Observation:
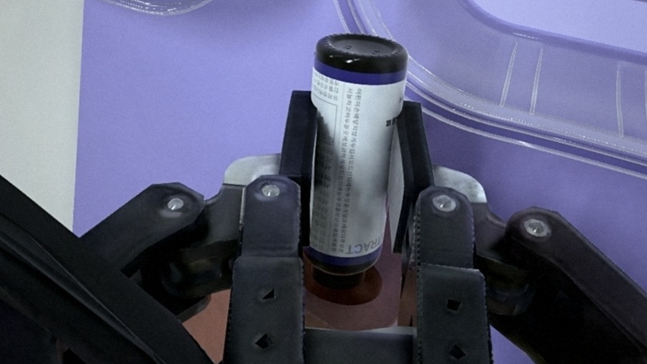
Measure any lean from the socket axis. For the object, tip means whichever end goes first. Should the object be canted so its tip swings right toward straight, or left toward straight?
Left
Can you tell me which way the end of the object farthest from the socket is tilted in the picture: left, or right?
Left
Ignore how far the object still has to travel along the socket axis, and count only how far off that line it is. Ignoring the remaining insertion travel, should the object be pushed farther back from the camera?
Yes.
